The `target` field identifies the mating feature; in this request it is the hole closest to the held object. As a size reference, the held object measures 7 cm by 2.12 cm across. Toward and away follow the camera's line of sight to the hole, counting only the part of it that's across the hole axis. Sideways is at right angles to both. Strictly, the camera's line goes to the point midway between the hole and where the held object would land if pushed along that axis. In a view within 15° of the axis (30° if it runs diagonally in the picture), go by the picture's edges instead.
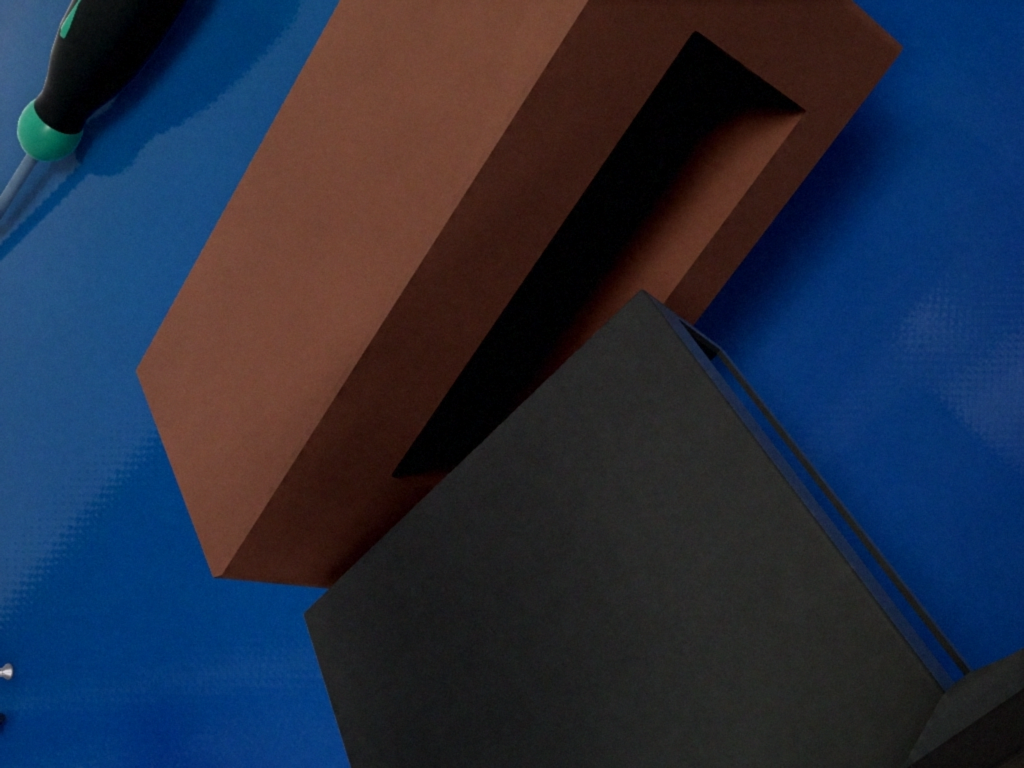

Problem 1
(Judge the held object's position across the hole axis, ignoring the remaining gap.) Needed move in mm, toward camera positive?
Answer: 8.7 mm
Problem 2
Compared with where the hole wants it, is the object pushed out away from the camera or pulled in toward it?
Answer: Pushed out
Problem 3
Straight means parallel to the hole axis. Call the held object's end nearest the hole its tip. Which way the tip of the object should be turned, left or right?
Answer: It should be turned to the left.
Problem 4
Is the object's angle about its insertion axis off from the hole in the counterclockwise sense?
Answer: No.
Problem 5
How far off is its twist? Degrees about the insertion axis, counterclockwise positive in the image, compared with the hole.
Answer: -9
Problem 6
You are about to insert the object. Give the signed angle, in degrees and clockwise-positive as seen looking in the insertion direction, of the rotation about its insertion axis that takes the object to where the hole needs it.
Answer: -9°
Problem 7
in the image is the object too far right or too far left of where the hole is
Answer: too far left
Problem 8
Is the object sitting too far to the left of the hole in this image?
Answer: Yes
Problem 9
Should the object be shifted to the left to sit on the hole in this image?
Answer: No
